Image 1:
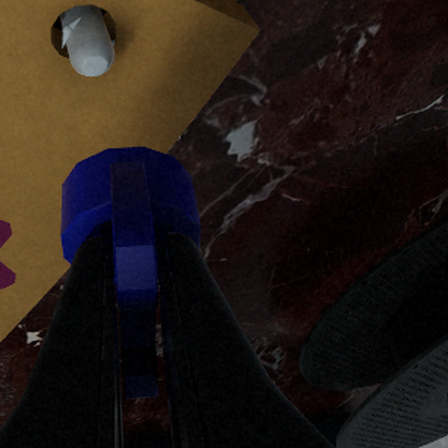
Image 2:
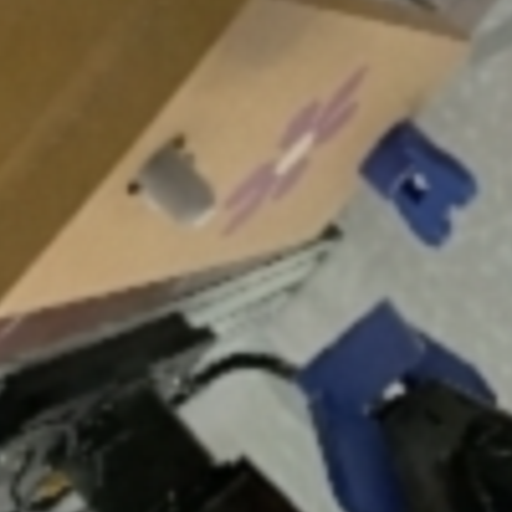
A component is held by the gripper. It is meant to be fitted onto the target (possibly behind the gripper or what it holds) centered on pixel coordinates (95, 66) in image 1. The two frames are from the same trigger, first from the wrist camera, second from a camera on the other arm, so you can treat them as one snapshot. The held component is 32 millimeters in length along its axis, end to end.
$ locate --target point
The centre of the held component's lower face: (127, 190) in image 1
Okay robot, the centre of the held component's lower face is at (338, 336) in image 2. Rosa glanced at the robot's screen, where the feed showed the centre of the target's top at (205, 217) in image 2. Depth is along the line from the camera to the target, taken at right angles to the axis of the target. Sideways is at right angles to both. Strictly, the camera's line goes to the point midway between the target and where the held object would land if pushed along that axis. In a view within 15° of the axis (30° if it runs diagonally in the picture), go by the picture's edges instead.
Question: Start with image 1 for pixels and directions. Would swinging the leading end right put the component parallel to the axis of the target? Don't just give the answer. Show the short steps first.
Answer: Leading end at (127, 190)
30 mm back along its center line: (138, 339)
If it were straight, that would be at (172, 334)
The difference has a component of 33.2 px left
At about 7.51 px/mm, that's 33.2 / 7.51 = 4.4 mm
Its back end leans asin(4.4 / 30) = 8° that way, so its leading end points right
Answer: No

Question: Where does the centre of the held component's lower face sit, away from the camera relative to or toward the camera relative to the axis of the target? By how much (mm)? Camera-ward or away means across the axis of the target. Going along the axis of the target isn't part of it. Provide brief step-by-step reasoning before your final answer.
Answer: Image 1: leading end at (127, 190), target at (95, 66)
Image 2: leading end at (338, 336), target at (205, 217)
Let g be the gap along the axis, d the offset away from image 1's camera, and s the offset to the right in image 1
s ≈ -0.8 mm
In image 1 it looks 21.9 mm out along the axis: 0.59 g + 0.81 d = 21.9
In image 2 it looks 31.9 mm out along the axis: 0.97 g + 0.11 d - 0.2 s = 31.9
Solving: g = 32.3 mm, d = 3.5 mm
Answer: Away, 3.5 mm
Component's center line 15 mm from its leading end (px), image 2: (388, 403)
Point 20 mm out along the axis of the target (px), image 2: (279, 297)
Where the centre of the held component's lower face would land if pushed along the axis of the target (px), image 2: (219, 208)
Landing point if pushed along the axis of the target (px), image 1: (95, 81)

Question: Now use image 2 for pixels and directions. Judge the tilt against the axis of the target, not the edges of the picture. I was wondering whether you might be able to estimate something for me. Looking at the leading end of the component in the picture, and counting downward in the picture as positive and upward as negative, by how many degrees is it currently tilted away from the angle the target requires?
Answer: -5°
